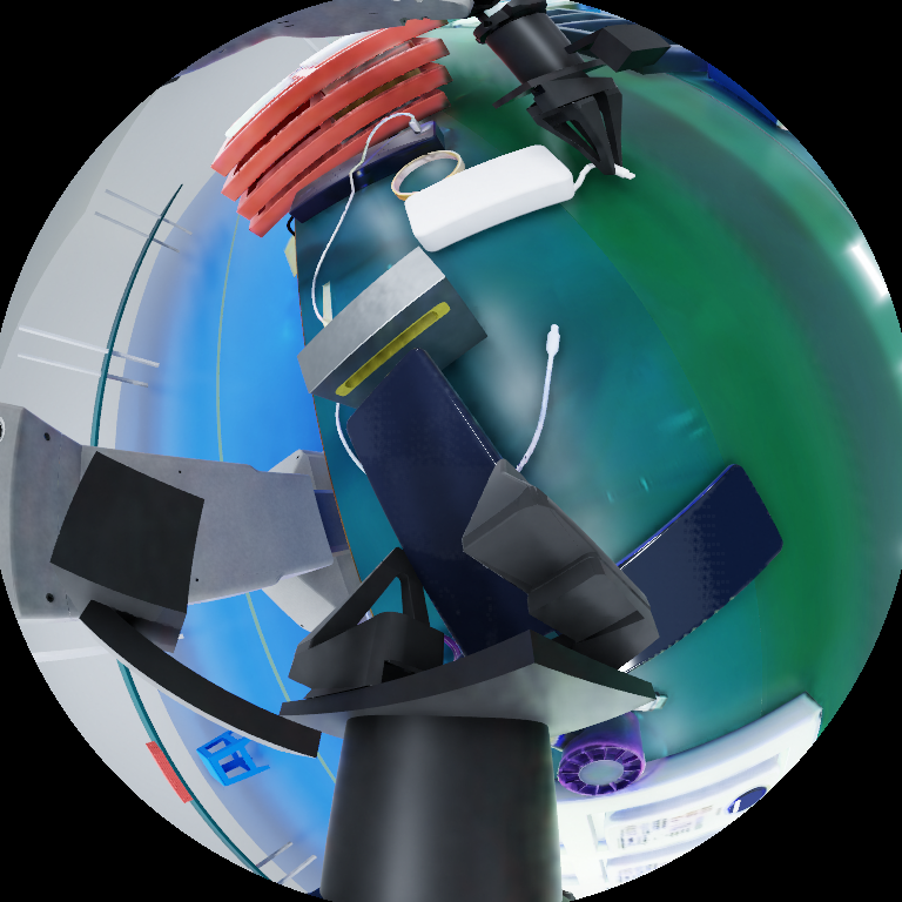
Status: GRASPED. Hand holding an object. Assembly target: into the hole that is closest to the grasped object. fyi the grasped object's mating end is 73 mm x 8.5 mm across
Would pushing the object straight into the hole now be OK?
Not yet. Tilt the object's tail end 2° to the left and 6° further from the camera, pivoting on its leading end. Roll it 7° clockwise, as seen from its tail end. Shift the object 15.2 mm to the right and 8.8 mm nearer to the camera. Then slide it straight in.
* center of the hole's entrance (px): [389, 350]
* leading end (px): [380, 387]
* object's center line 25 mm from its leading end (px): [396, 416]
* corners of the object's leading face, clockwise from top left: [412, 345], [421, 349], [353, 423], [344, 421]
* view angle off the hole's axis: 52°
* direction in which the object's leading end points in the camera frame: [-0.49, -0.78, 0.39]
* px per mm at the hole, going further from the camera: 1.0
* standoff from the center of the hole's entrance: 15.0 mm
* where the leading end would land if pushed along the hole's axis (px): [371, 369]
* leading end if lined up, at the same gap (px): [398, 368]
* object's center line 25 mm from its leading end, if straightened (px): [396, 419]
